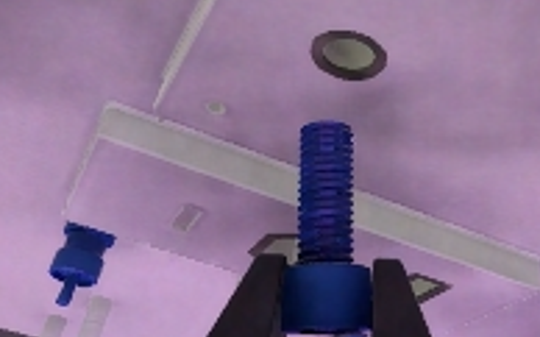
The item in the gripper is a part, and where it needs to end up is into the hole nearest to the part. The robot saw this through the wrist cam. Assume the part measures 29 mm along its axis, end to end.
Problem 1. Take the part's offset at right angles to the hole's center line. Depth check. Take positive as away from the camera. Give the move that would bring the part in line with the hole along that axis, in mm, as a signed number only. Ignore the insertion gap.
-2.6
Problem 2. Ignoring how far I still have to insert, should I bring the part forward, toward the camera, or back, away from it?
I should bring it forward.
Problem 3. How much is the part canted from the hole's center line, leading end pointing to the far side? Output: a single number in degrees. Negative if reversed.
-14
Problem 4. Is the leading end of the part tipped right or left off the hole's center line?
Left
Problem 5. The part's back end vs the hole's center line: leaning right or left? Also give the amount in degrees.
10 degrees right
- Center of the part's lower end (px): (326, 129)
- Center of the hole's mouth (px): (348, 56)
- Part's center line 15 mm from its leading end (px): (327, 229)
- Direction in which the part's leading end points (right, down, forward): [-0.03, -0.89, 0.46]
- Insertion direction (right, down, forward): [0.12, -0.74, 0.67]
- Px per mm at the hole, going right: 6.1
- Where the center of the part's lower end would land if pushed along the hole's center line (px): (338, 64)
